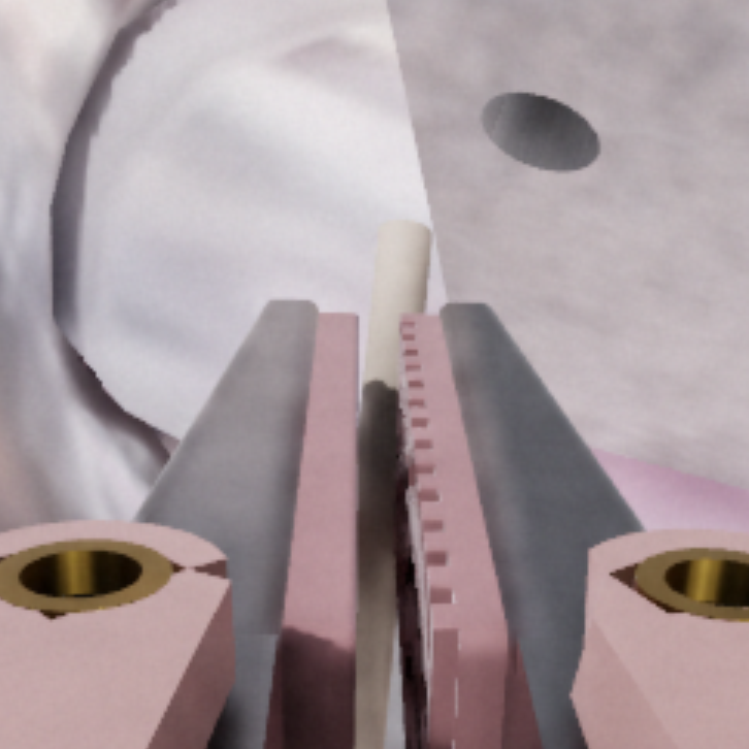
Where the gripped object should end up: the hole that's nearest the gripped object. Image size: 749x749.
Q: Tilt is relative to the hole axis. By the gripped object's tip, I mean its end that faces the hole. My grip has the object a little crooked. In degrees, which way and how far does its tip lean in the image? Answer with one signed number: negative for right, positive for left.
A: 14°
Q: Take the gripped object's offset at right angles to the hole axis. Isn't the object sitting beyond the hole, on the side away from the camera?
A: Yes
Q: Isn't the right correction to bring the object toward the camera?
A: Yes
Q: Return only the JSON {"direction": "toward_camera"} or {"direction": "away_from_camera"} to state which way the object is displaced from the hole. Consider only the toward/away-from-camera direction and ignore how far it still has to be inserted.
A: {"direction": "away_from_camera"}
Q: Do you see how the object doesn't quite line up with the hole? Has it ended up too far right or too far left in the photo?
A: It's ended up too far left.
